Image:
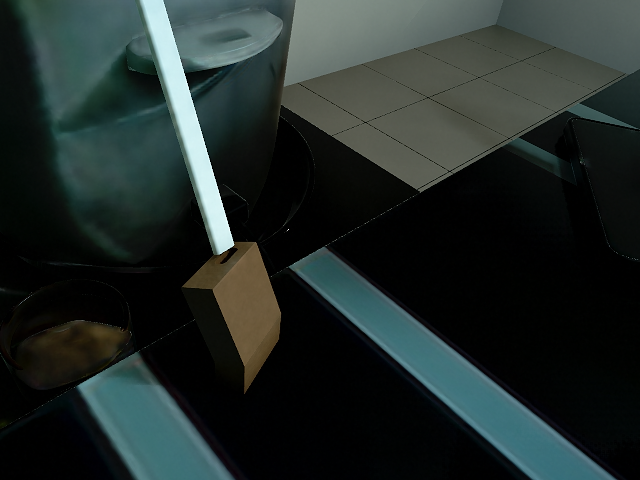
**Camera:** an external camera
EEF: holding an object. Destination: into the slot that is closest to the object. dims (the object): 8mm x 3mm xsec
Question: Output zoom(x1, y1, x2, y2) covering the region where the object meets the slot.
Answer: zoom(140, 150, 260, 270)
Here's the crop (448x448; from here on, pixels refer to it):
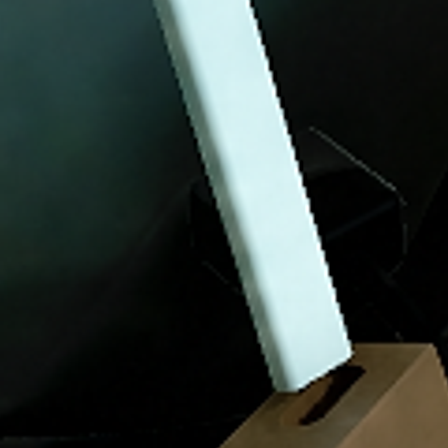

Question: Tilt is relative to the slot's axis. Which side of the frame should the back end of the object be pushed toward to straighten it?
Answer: Left

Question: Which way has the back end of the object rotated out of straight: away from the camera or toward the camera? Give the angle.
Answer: Away from the camera, 6°

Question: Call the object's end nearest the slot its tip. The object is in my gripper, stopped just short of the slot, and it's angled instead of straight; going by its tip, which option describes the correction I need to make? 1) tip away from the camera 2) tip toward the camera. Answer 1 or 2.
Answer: 1

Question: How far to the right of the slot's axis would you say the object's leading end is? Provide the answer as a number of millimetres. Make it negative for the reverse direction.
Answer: 0.1

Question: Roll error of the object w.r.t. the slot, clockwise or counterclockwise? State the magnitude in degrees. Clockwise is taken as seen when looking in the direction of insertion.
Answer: 11° clockwise
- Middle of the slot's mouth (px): (321, 394)
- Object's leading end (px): (313, 370)
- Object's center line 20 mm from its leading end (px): (248, 153)
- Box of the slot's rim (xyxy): [278, 365, 364, 426]
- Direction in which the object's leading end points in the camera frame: [0.20, 0.90, 0.38]
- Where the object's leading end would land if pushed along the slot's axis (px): (323, 396)
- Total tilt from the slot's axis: 7°
